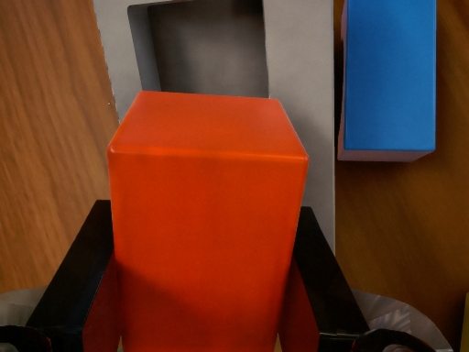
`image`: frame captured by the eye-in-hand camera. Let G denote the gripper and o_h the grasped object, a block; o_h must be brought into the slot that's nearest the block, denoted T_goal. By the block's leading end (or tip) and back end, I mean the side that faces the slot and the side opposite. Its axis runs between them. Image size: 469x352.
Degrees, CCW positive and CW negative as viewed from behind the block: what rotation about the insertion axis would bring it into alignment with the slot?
10.4°
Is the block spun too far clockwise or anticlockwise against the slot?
clockwise
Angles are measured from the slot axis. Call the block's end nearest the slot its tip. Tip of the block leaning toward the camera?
Yes
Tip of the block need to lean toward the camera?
No
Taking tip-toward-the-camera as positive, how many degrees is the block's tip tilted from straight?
2.7 degrees
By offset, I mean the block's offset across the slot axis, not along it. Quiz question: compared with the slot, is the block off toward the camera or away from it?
Away from it
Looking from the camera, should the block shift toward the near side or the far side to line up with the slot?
Near side
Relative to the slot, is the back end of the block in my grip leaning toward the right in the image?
Yes
